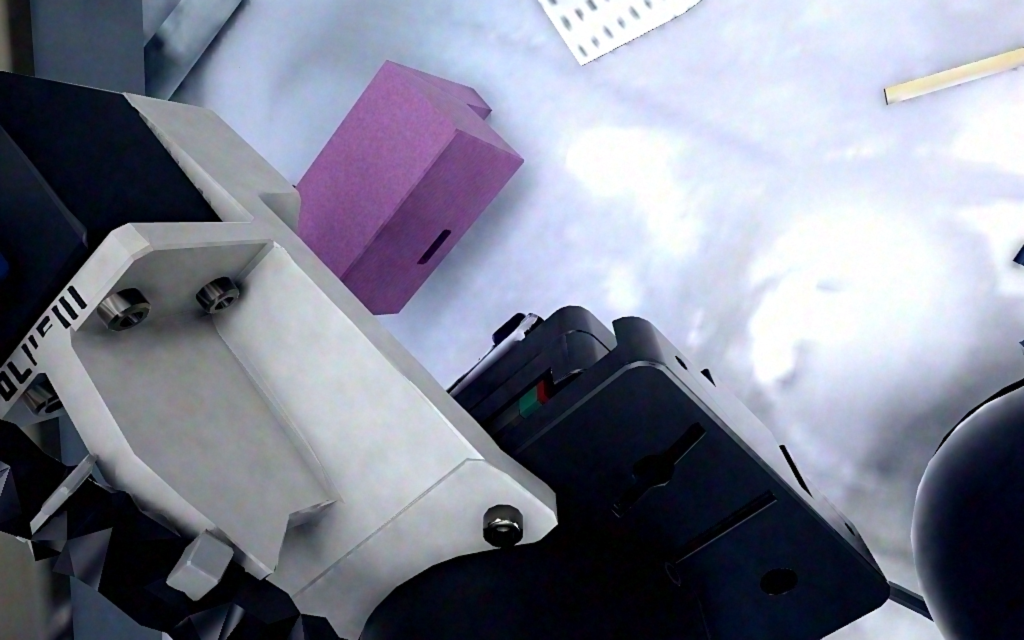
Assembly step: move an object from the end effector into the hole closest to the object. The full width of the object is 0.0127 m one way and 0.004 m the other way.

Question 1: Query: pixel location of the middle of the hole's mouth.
[434, 247]
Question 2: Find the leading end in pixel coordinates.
[506, 323]
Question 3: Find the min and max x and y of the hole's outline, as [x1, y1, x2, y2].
[415, 229, 453, 264]
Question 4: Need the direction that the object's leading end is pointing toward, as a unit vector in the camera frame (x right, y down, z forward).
[-0.54, -0.78, 0.31]
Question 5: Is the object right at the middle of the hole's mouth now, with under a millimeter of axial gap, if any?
No
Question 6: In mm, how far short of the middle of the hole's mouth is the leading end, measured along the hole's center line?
34.1 mm
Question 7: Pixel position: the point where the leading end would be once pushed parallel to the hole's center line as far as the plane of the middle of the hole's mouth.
[432, 245]
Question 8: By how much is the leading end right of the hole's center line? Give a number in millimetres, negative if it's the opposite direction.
0.0
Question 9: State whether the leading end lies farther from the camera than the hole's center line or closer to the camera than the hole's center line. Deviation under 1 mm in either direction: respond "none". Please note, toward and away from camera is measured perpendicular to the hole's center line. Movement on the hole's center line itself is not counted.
Closer
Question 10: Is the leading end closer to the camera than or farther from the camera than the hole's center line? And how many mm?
2.4 mm closer
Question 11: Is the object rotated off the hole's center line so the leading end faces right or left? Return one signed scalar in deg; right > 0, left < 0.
9
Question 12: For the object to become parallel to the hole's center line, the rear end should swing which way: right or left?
Right
